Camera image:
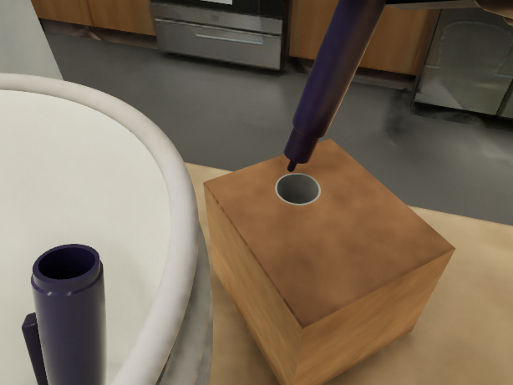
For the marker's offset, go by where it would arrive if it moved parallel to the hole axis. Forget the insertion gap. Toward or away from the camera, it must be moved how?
Toward the camera

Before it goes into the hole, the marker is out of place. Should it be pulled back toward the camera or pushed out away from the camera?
Pulled back

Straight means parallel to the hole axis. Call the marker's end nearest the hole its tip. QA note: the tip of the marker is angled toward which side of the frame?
Left

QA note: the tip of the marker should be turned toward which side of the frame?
Right

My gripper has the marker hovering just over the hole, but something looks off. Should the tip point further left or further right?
Further right.

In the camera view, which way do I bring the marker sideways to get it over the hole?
To the right

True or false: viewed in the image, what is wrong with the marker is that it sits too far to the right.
False
